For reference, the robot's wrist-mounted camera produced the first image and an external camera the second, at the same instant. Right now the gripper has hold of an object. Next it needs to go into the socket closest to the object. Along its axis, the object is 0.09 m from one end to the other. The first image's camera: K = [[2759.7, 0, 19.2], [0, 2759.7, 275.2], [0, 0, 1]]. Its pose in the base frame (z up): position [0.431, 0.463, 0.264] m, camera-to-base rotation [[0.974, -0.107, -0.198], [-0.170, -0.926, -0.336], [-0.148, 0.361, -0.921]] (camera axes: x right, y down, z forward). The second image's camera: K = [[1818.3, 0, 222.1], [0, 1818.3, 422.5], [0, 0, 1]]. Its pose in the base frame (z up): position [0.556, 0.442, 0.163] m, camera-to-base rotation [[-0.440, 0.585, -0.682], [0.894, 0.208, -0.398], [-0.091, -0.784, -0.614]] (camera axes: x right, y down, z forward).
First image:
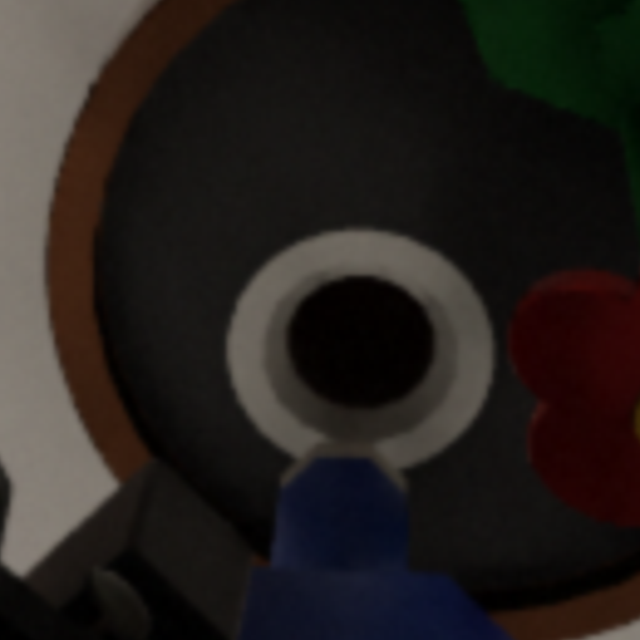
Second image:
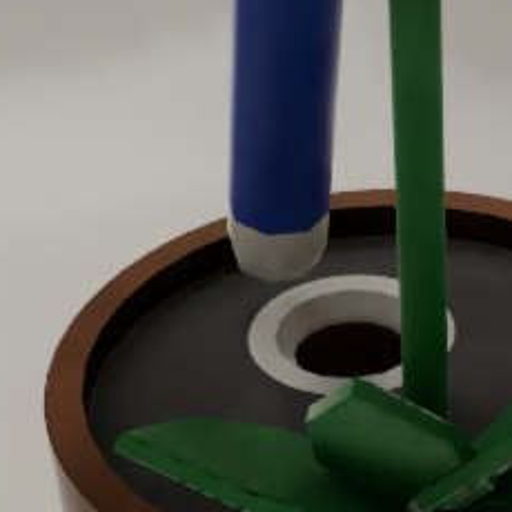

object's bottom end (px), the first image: (343, 490)
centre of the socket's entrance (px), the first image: (359, 353)
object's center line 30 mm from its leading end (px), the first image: (337, 616)
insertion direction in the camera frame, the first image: [0.15, -0.36, 0.92]
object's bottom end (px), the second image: (276, 257)
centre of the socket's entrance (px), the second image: (350, 332)
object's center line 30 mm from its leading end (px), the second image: (286, 11)
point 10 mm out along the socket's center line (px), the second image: (346, 253)
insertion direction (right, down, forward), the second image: [0.09, 0.78, 0.61]
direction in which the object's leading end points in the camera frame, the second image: [-0.01, 0.72, 0.69]
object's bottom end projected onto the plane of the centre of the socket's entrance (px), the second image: (280, 304)
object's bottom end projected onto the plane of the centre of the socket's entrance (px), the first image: (346, 458)
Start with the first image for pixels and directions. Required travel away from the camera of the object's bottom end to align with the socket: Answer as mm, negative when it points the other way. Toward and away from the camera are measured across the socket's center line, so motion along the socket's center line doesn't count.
-10
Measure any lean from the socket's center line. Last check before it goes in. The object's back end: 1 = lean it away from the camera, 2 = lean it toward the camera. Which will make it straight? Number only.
1
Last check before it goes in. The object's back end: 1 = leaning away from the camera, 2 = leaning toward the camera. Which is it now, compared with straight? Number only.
2
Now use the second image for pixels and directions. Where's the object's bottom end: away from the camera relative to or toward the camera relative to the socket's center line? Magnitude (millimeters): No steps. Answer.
away, 6 mm
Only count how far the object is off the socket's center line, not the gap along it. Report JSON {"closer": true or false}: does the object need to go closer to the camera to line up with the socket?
{"closer": true}
